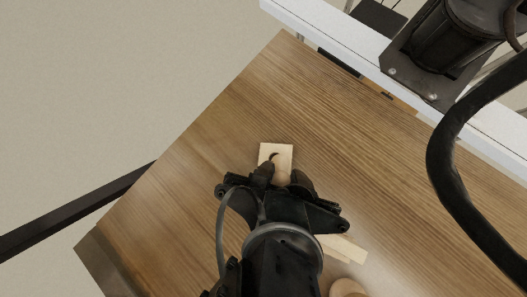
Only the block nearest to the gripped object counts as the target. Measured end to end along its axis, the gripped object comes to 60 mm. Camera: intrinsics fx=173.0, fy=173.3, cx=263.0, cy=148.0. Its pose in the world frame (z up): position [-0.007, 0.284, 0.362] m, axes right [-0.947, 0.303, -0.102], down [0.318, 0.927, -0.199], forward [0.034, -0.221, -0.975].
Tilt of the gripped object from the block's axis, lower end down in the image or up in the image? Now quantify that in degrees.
27 degrees up
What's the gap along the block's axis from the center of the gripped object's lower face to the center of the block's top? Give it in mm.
Unclear when looking along the axis: about 0 to 16 mm. A side view would help.
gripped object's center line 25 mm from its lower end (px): [280, 170]
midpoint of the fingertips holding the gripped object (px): [280, 174]
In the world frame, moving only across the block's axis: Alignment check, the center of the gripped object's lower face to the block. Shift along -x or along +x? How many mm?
4.8 mm +x
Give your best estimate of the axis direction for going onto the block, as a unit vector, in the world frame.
[0.00, 0.00, -1.00]
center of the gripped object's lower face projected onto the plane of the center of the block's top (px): [280, 163]
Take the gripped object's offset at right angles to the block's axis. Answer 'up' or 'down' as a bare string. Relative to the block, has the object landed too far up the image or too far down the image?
down
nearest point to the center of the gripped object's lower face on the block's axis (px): [274, 157]
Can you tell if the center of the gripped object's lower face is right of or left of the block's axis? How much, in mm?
7.1 mm right
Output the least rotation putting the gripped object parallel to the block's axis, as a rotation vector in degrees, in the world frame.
[26, -8, 0]
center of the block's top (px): [274, 159]
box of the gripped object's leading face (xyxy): [270, 153, 289, 171]
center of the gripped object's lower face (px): [280, 162]
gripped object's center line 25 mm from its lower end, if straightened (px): [280, 160]
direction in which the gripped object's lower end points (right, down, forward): [0.09, -0.27, 0.96]
